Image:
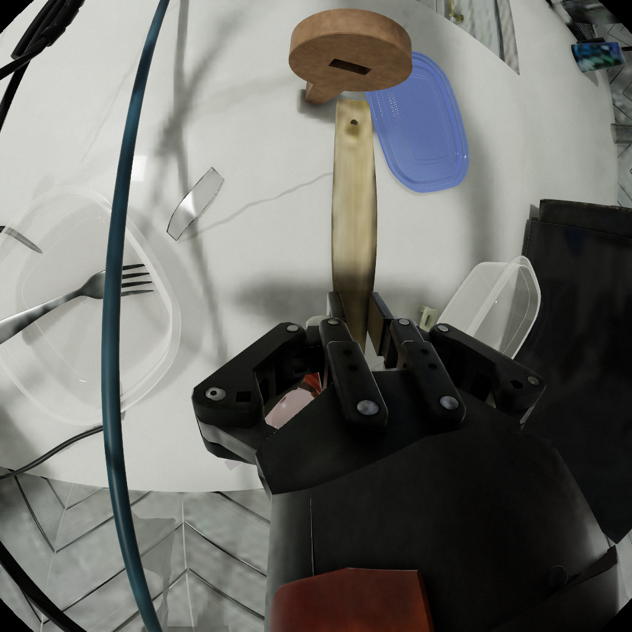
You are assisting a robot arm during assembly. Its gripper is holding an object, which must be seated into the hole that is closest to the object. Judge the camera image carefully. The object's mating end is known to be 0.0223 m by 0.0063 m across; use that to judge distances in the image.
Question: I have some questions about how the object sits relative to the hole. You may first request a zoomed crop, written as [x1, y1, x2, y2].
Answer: [270, 40, 460, 230]
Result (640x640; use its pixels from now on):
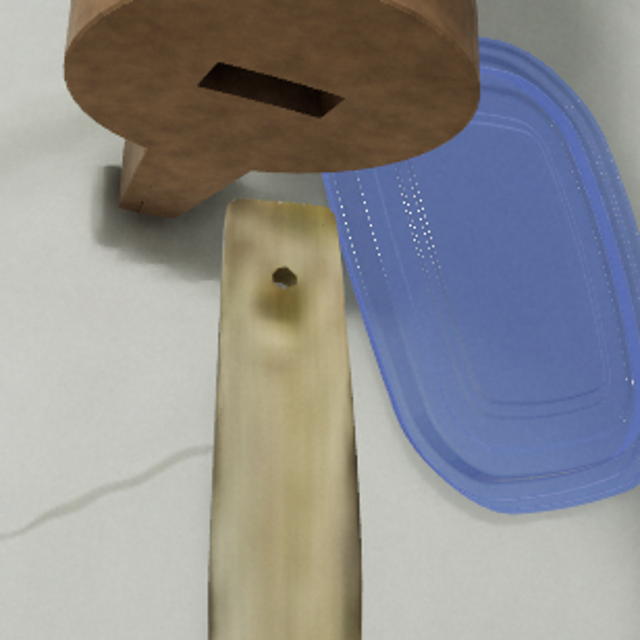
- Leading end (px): (280, 208)
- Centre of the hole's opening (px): (271, 90)
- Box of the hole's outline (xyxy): [196, 61, 346, 118]
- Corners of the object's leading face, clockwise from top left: (231, 193), (334, 206), (327, 223), (228, 210)
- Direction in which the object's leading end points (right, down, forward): [0.06, -0.99, -0.11]
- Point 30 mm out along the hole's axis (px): (265, 216)
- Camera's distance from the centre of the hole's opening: 21.5 cm
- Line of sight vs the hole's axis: 58°
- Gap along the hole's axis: 0.0241 m
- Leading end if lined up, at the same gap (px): (266, 189)
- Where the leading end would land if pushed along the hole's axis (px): (284, 111)
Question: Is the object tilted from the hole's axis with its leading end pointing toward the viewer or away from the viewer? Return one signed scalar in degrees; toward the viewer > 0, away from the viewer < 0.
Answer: -11
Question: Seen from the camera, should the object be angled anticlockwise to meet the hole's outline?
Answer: No
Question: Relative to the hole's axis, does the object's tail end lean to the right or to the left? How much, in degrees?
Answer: 1° right
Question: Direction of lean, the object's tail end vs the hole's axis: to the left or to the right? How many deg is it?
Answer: 1° right
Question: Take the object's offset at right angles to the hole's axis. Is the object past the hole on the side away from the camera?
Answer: Yes
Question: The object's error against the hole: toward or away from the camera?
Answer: Away
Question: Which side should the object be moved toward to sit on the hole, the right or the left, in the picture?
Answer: left
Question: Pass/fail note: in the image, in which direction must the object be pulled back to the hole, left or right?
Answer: Left
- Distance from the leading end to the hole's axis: 0.0089 m
